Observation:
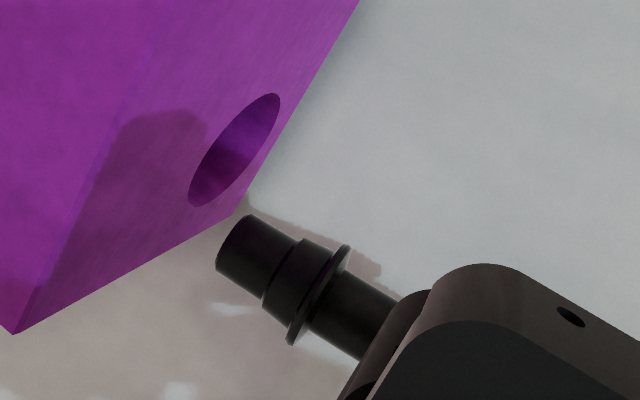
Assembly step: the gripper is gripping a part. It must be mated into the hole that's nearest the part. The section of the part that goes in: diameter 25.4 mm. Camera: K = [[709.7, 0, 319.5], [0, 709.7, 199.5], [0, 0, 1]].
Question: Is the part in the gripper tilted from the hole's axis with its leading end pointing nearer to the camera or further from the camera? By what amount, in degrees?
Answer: 0.6° nearer
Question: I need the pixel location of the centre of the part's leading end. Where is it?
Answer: (232, 241)
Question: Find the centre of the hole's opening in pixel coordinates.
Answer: (235, 151)
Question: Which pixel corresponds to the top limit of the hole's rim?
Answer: (279, 96)
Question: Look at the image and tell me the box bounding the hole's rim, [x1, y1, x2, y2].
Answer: [187, 92, 280, 207]
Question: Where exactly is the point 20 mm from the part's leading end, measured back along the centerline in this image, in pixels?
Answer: (308, 288)
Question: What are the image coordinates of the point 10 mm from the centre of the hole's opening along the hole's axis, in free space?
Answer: (270, 177)
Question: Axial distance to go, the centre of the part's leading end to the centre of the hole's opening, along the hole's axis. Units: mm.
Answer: 12 mm
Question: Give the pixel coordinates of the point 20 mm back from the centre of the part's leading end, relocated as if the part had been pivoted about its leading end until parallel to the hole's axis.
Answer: (302, 297)
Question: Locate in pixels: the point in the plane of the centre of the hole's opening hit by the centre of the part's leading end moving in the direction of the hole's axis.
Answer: (192, 209)
